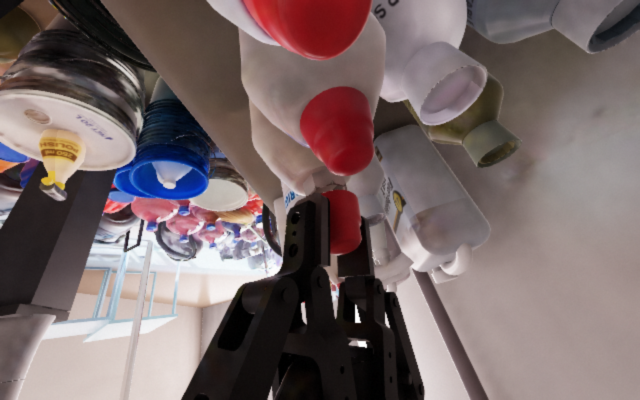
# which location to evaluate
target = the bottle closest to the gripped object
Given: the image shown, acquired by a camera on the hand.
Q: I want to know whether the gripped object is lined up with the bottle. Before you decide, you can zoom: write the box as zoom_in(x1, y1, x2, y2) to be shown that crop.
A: zoom_in(280, 160, 400, 280)
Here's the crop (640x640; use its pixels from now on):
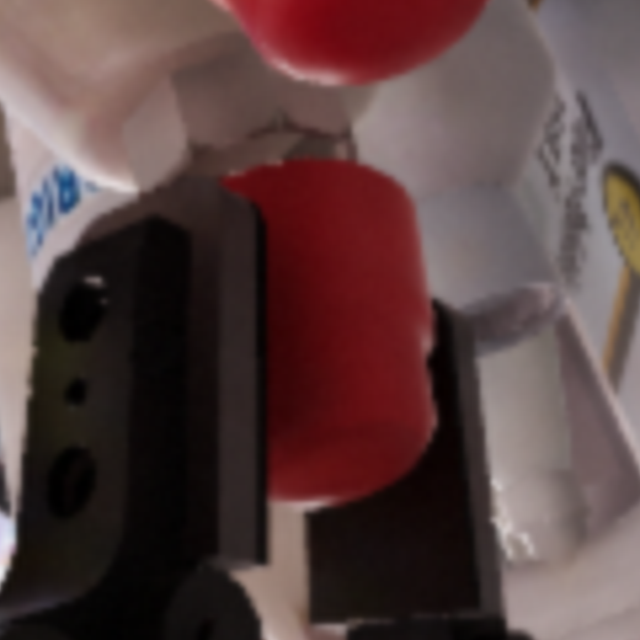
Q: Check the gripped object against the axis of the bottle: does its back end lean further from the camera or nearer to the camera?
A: nearer
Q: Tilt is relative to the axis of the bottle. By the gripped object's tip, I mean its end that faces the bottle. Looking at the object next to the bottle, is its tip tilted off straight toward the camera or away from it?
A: Its tip is tilted off away from the camera.
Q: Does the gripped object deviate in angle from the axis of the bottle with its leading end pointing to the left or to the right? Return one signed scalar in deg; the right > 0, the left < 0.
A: -2
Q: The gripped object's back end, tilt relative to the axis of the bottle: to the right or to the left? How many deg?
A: 2 degrees right
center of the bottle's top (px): (252, 194)
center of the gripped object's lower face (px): (273, 256)
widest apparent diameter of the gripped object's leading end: 297 px
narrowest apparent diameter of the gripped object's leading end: 176 px
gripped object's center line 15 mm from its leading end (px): (308, 361)
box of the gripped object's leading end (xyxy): [127, 150, 414, 344]
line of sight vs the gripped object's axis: 54 degrees
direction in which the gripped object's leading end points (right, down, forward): [-0.23, -0.74, 0.63]
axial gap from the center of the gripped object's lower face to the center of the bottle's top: 9.1 mm
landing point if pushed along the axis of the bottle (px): (254, 193)
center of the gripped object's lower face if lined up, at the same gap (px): (271, 257)
